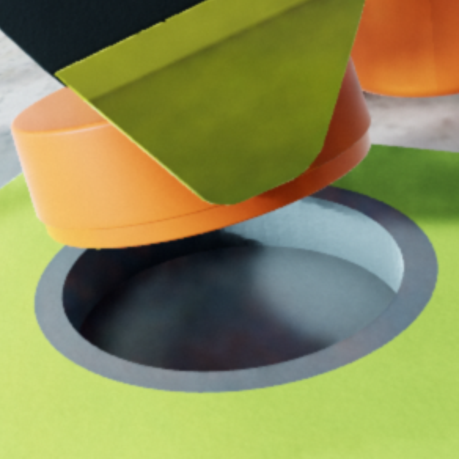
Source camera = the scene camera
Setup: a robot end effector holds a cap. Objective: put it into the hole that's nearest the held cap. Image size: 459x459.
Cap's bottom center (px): (202, 182)
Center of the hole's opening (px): (224, 271)
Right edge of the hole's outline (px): (399, 247)
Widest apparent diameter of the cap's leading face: 336 px
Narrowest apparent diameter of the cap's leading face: 87 px
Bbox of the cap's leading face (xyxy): [48, 124, 370, 249]
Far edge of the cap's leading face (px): (199, 144)
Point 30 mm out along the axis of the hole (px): (194, 99)
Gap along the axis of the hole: 15.6 mm
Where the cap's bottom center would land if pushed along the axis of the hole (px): (217, 268)
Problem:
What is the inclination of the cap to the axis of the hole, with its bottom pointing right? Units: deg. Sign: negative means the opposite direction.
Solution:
+7
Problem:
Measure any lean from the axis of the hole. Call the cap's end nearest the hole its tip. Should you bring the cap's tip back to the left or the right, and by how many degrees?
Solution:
The left, 7°
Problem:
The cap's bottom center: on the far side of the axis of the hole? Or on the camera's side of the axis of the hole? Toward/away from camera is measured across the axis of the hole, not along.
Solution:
Far side
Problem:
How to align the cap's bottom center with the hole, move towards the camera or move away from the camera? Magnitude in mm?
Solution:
1.1 mm towards
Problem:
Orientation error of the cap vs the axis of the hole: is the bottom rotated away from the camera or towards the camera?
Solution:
Towards
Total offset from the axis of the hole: 1.4 mm
